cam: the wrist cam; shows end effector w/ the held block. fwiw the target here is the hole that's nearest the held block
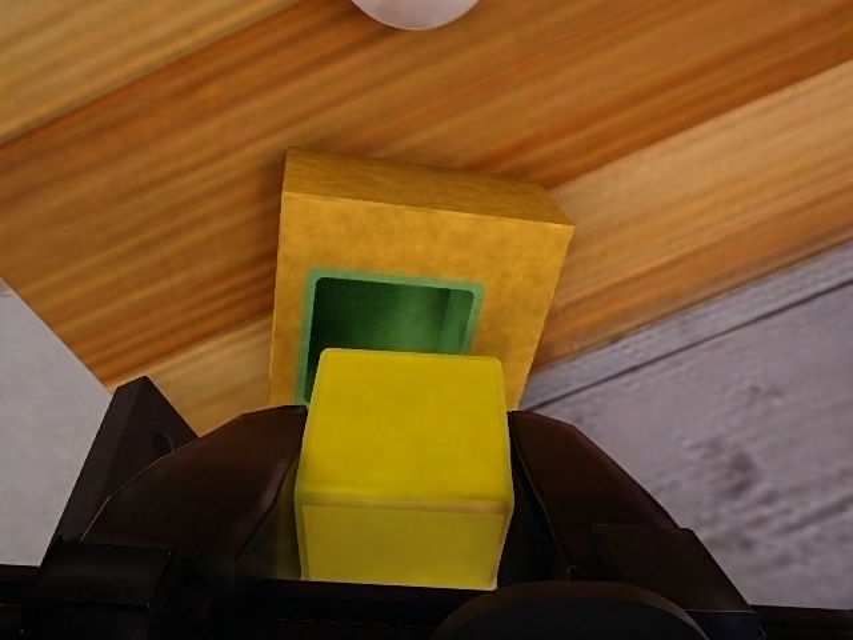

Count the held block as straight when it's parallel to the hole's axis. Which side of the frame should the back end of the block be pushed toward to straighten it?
Right

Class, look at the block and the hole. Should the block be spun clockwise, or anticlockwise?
clockwise

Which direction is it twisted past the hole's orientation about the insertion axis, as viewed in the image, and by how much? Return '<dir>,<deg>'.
counterclockwise,7

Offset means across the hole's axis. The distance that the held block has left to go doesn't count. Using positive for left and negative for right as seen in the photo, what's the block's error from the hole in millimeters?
-2 mm

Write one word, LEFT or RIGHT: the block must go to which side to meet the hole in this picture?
LEFT

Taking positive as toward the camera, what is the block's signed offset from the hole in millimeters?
+2 mm

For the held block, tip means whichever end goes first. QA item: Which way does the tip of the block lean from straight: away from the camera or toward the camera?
The tip leans 7° toward the camera.

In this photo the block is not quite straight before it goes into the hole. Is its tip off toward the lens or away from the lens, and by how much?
Toward the lens, 7°
